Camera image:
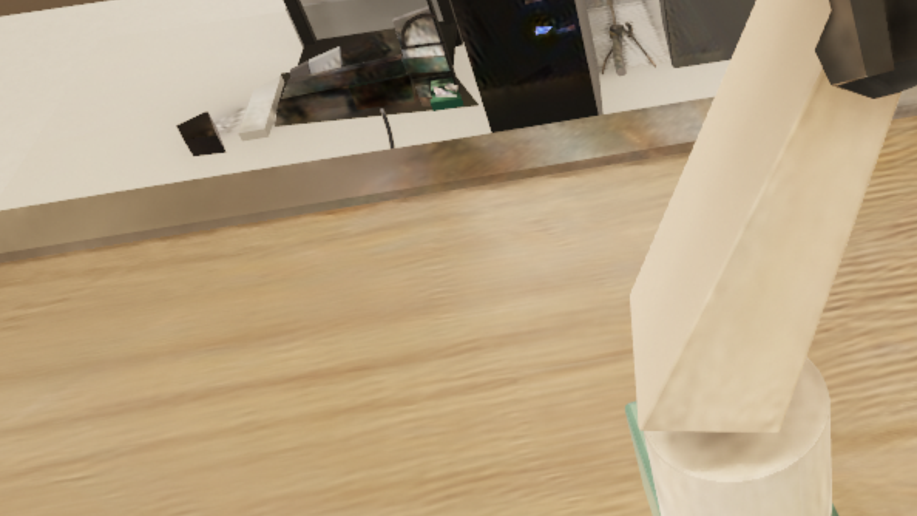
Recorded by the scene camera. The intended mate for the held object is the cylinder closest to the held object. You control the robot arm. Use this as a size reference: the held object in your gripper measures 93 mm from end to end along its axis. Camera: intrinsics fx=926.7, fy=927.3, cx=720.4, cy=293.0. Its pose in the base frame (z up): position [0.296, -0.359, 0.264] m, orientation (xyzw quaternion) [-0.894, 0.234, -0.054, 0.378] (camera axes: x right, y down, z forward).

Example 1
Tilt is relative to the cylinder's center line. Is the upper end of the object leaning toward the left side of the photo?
No
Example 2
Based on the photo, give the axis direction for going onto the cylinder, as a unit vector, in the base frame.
[0.00, 0.00, -1.00]
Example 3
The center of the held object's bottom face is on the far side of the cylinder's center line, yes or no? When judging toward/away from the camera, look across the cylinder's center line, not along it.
yes
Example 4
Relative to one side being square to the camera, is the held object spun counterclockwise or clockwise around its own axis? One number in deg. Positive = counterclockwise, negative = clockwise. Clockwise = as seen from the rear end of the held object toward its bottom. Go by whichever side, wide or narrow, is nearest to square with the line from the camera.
21
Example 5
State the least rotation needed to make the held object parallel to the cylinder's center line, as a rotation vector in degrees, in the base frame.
[-6, -19, 0]
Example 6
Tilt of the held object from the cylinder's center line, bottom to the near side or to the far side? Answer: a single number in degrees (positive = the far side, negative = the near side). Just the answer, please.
-1
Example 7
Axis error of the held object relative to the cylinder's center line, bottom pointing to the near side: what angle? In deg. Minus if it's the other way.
1
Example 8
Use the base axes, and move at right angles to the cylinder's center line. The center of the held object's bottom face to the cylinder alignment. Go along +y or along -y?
-y
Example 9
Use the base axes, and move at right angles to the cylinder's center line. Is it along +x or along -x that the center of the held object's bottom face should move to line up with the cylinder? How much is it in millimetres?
+x, 4.4 mm
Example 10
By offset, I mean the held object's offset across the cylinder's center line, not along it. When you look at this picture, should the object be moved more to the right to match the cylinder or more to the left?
right
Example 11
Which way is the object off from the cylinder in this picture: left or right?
left
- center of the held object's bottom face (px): (693, 364)
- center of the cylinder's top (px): (734, 400)
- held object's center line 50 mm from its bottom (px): (798, 80)
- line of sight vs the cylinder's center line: 38°
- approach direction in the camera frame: [0.08, 0.70, 0.71]
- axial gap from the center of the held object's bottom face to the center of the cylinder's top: 7.3 mm
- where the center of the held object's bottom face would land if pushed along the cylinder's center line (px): (698, 394)
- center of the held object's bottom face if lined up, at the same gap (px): (731, 370)
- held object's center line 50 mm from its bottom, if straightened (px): (648, 80)
